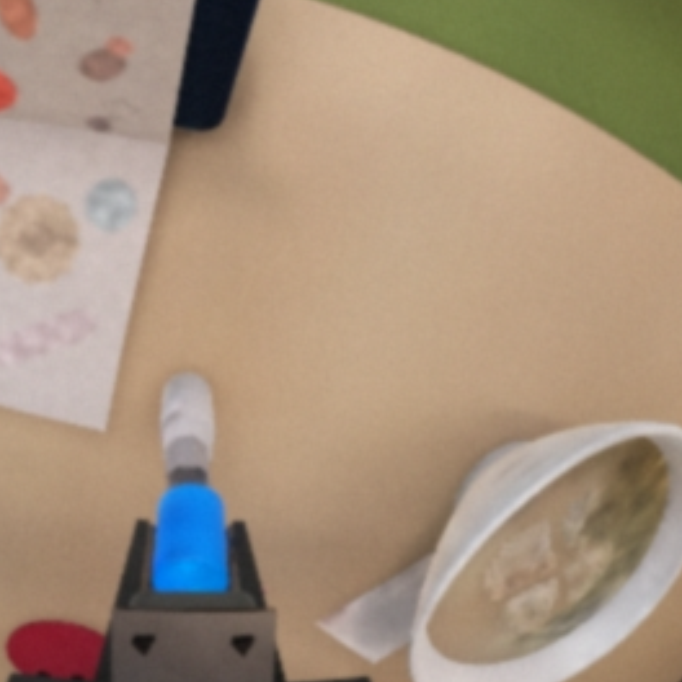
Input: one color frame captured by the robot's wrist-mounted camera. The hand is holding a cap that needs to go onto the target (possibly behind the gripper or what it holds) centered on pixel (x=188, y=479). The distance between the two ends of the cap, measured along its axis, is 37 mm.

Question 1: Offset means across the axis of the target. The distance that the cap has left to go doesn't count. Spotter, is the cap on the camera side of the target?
Yes

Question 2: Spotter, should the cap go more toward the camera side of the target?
No

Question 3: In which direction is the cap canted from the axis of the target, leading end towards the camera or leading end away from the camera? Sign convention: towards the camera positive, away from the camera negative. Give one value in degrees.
2.8

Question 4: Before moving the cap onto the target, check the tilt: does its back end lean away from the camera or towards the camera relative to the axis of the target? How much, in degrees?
2.8 deg away
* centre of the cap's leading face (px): (190, 509)
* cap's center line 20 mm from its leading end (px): (190, 547)
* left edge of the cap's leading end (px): (157, 509)
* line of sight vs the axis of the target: 34.4 deg
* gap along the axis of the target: 2.45 cm
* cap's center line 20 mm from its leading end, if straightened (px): (191, 545)
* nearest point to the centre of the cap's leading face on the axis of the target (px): (189, 516)
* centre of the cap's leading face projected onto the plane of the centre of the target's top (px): (190, 472)
